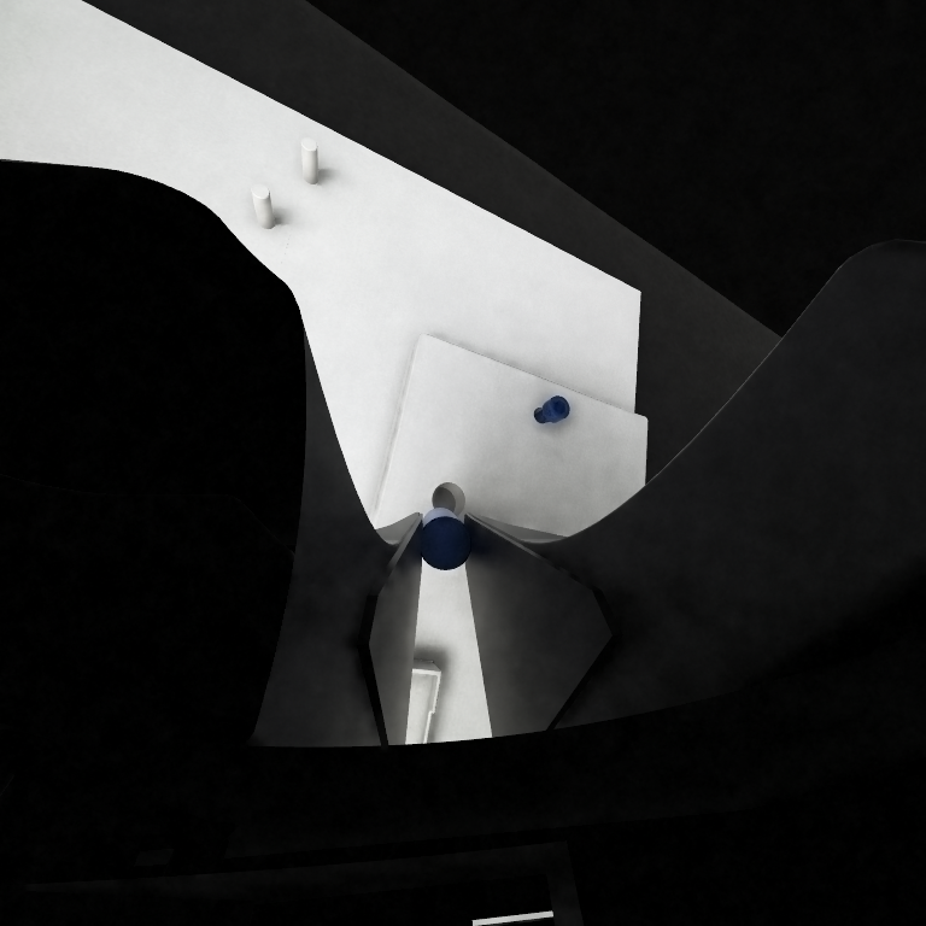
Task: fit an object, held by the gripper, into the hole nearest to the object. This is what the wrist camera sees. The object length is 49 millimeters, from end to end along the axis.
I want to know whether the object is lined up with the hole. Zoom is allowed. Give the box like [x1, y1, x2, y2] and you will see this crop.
[360, 460, 550, 650]
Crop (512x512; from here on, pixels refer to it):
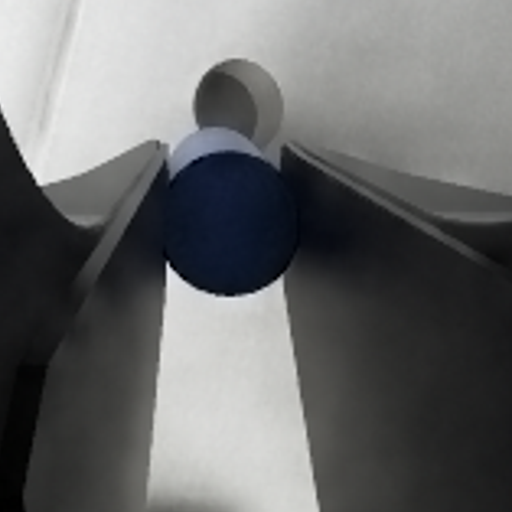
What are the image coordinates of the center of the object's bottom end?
(216, 177)
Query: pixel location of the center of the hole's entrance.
(239, 106)
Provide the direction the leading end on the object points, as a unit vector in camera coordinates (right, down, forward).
[-0.09, 0.07, 0.99]
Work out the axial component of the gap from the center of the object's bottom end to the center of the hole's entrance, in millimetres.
12.6
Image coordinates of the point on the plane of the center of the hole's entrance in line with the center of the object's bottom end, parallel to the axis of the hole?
(194, 180)
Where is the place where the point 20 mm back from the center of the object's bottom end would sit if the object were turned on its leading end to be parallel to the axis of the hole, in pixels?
(258, 171)
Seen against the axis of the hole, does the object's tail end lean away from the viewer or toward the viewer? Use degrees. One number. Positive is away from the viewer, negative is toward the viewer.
-17
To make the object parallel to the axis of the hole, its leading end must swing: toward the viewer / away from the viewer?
toward
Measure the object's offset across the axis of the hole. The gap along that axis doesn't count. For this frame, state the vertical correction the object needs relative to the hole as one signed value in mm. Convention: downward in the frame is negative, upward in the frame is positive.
+10.4 mm
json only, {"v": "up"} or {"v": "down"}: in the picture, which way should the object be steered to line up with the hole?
{"v": "up"}
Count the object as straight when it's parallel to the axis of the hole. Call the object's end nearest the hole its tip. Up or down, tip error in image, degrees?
Up 4°
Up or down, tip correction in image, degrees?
Down 4°
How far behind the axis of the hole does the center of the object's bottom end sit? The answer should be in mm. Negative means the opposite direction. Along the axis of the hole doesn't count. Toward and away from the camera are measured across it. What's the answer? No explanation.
-10.9
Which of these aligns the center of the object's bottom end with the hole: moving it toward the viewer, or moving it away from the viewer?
away
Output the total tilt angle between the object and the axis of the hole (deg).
17
